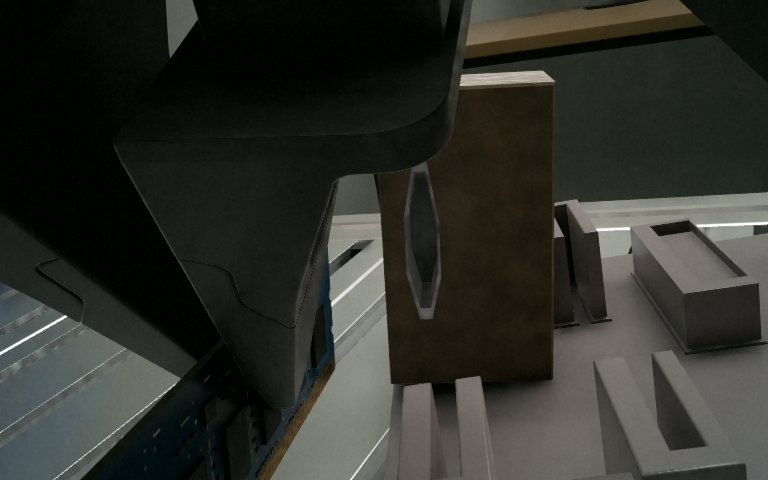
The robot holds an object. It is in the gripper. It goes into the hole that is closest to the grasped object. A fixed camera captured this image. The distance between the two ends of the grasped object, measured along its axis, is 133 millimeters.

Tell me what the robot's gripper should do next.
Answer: Tilt the object's rear end 7.6 deg right, pivoting on its leading end. Move the object 17.8 mm right and 12.5 mm closer to the camera. Then slide it straight in.
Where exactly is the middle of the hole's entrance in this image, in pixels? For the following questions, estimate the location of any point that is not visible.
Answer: (422, 241)
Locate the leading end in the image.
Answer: (328, 304)
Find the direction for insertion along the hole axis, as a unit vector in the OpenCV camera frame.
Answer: [0.06, -0.31, 0.95]
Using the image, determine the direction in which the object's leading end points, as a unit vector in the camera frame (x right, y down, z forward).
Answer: [0.19, -0.26, 0.95]
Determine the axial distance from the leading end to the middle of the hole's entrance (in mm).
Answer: 18.0 mm
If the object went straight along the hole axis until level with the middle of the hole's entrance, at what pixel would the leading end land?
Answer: (338, 275)
